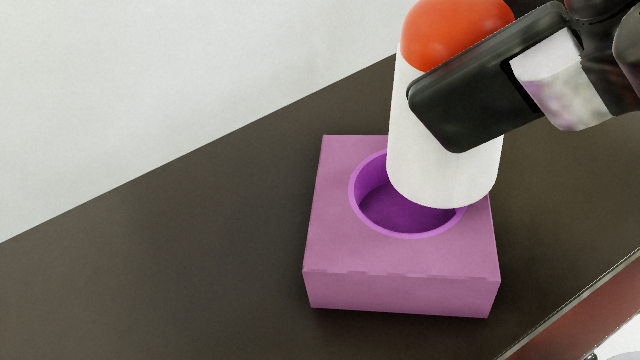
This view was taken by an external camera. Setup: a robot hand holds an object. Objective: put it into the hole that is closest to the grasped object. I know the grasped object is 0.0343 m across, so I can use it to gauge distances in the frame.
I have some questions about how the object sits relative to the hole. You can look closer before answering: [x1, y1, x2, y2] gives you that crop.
[270, 0, 590, 320]
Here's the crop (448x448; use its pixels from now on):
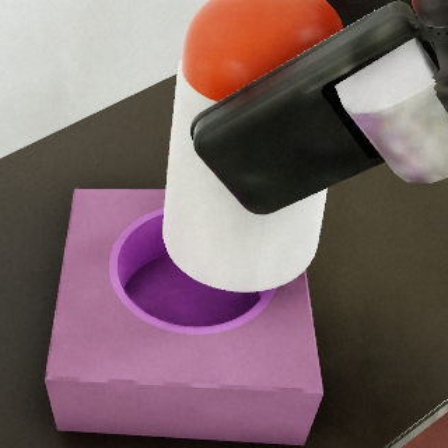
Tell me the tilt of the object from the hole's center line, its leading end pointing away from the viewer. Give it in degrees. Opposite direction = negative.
-3
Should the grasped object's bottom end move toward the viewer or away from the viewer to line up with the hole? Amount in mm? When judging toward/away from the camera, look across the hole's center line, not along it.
toward, 5.7 mm
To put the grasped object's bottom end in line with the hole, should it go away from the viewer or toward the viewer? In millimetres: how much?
toward, 5.7 mm
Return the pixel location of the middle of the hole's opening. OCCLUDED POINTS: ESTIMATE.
(192, 264)
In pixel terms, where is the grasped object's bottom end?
(237, 239)
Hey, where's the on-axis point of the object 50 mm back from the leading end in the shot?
(262, 42)
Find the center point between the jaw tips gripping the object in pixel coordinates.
(226, 116)
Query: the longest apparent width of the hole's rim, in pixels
153 px
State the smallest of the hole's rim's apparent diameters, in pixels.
116 px
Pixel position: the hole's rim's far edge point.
(199, 210)
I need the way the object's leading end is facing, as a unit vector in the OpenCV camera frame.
[0.09, 0.69, 0.72]
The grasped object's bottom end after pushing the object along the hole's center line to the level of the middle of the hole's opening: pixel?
(236, 249)
